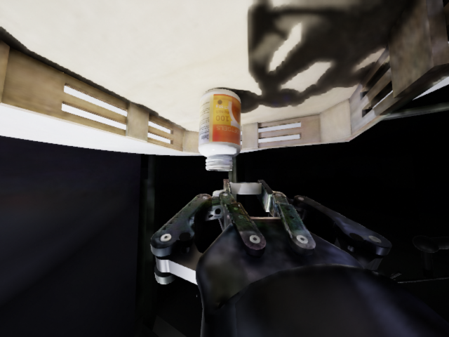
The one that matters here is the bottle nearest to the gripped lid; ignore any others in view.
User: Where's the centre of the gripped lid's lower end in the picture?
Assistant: [244, 182]

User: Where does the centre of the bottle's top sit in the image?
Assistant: [219, 169]

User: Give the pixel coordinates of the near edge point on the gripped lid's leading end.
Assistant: [246, 183]

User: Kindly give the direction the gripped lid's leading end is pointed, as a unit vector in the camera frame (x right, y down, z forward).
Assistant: [0.02, -1.00, 0.07]

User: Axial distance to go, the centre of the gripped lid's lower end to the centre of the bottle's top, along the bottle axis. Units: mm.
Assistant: 16.1 mm

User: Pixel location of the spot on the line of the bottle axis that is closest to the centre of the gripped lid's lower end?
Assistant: [219, 182]

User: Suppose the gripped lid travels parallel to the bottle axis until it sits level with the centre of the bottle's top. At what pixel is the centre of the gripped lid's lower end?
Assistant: [244, 169]

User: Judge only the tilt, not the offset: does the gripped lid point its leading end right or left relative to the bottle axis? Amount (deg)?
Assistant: right, 0.6°

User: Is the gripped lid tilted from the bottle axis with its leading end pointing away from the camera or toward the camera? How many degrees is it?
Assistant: toward, 0.6°
